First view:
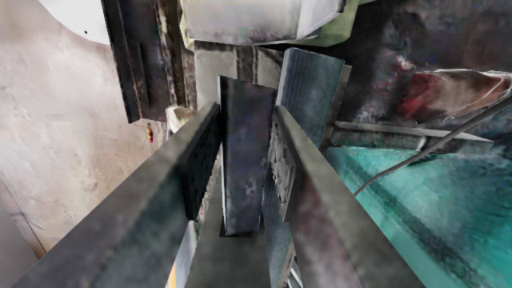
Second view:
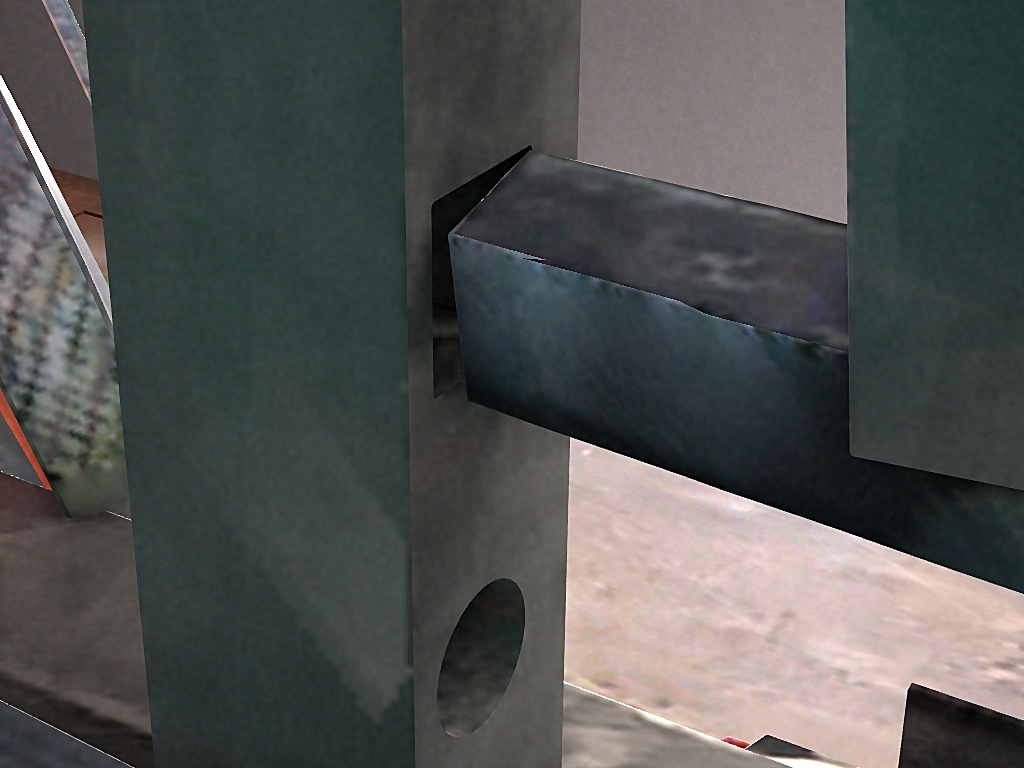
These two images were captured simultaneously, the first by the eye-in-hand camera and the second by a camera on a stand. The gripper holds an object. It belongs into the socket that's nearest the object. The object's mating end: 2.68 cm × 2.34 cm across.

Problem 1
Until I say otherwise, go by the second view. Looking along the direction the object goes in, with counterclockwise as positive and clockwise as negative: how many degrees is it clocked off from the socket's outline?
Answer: 11.6°

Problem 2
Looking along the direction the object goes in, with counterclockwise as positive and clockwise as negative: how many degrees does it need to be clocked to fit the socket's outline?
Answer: -11.6°

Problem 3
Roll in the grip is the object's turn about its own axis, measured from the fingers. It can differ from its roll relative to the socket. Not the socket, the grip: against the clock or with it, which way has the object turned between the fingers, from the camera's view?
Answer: against

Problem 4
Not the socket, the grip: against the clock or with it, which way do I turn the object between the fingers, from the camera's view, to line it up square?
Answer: with
